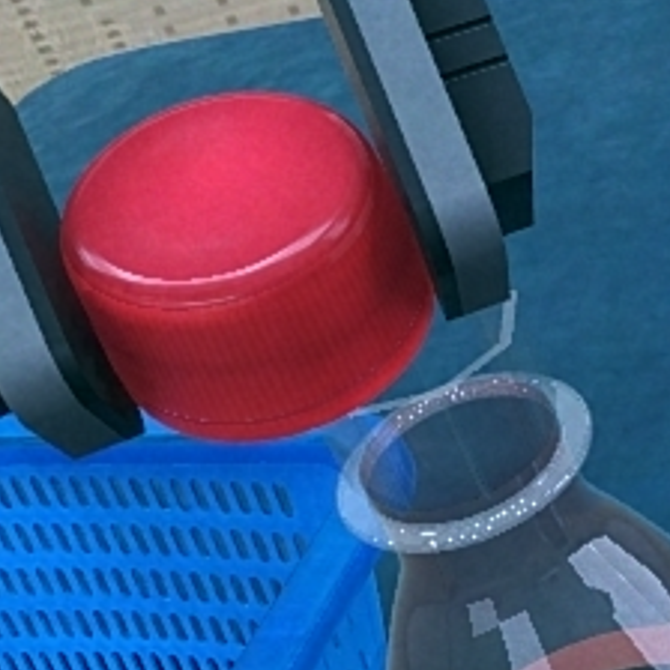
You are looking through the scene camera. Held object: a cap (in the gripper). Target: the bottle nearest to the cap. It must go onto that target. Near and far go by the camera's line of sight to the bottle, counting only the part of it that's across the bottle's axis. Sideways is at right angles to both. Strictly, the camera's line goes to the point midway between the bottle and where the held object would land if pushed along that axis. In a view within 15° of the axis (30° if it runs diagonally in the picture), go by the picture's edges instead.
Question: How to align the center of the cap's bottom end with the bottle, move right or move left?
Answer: right
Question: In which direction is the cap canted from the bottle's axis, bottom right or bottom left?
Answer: left
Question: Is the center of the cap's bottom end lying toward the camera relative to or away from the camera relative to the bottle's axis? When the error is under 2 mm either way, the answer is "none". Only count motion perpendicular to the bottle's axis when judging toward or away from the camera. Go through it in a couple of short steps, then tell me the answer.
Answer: Bottom at [278, 321], bottle at [409, 341]
Gap along the axis ≈ 12.7 mm
Pushed straight on, it lands at [330, 418]
Its miss has a component of 38.0 px toward the camera
Scale that way ≈ 4.76 px/mm
Offset = 38.0 / 4.76 = 8.0 mm
Final answer: toward
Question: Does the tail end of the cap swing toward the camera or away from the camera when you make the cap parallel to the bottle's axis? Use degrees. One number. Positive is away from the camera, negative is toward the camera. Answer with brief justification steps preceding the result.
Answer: If it were straight, the cap would be seen about 63° from end-on
It's seen about 47° from end-on
Its tail end leans 63 - 47 = 16° toward the camera, so its bottom points away from the camera
Final answer: 16
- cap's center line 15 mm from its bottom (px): [224, 209]
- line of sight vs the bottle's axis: 60 degrees
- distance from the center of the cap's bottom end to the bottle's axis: 13.8 mm
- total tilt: 16 degrees
